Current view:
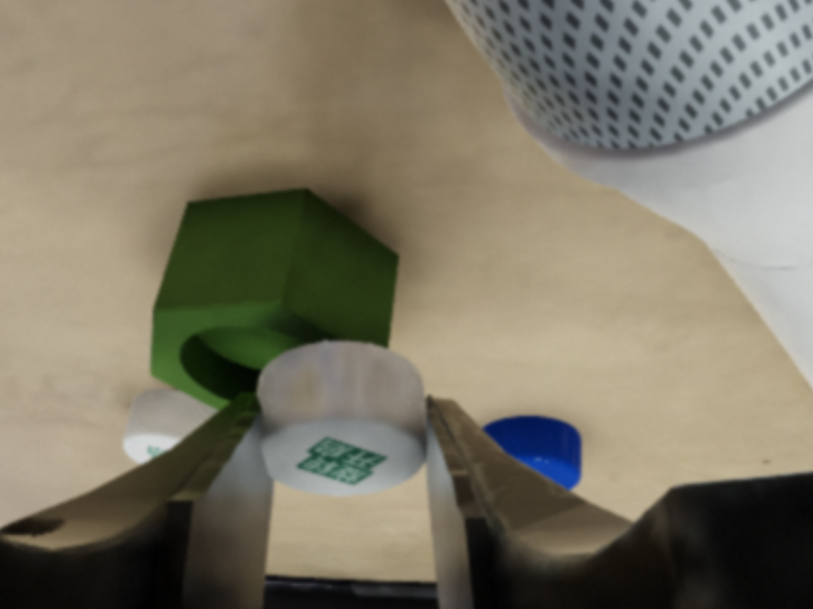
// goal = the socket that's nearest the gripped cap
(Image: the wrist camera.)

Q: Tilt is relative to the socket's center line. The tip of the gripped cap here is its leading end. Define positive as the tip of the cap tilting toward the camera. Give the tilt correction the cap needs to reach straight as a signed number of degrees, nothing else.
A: 5
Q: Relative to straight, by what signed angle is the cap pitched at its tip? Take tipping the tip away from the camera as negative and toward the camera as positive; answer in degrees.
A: -5°
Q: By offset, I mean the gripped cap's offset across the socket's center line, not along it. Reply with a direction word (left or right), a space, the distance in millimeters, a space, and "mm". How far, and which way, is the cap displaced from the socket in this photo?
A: right 15.4 mm
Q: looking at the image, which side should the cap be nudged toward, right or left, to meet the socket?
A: left
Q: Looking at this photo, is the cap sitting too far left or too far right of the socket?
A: It's sitting too far right.
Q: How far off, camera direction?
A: 6.3 mm too close to the camera.
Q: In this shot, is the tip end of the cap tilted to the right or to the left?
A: It's tilted to the left.
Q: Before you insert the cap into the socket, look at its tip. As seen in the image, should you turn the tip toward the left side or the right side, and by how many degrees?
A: The right side, 7 degrees
